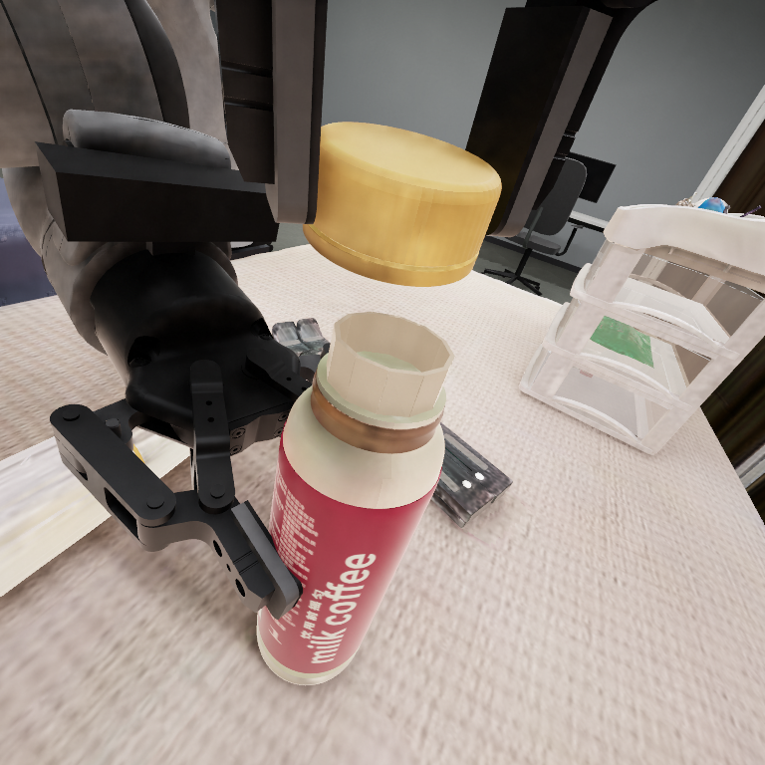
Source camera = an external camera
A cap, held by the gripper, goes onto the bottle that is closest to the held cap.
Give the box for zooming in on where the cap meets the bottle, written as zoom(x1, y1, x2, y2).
zoom(190, 50, 540, 400)
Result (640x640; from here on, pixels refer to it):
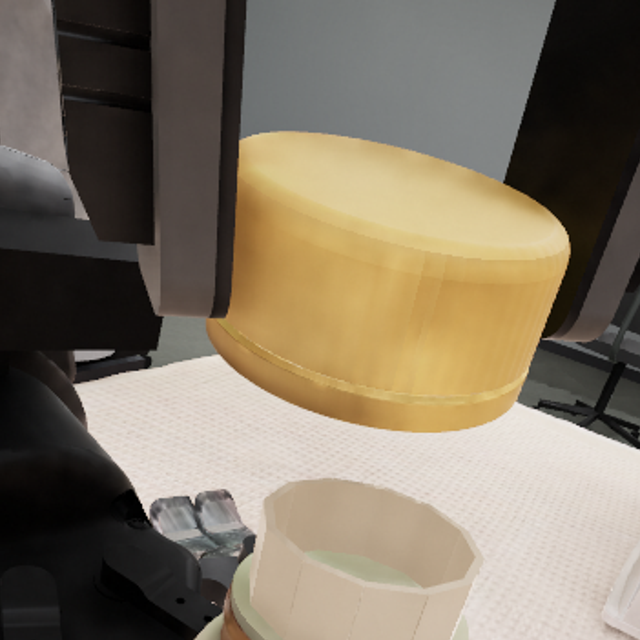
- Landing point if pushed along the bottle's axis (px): (322, 520)
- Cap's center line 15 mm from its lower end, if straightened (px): (400, 214)

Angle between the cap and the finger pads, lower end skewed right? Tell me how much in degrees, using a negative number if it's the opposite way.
0
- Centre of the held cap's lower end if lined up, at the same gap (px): (427, 360)
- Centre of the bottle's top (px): (375, 528)
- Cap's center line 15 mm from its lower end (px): (395, 217)

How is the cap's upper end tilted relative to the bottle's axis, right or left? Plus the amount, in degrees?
Left, 1 deg

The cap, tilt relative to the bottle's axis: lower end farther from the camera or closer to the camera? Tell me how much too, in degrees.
Farther, 11 deg

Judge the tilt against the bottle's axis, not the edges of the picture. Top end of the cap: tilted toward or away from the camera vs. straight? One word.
toward

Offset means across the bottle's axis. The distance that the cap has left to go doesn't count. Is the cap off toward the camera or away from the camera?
toward the camera

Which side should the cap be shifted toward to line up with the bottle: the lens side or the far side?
the far side
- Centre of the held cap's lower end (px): (366, 346)
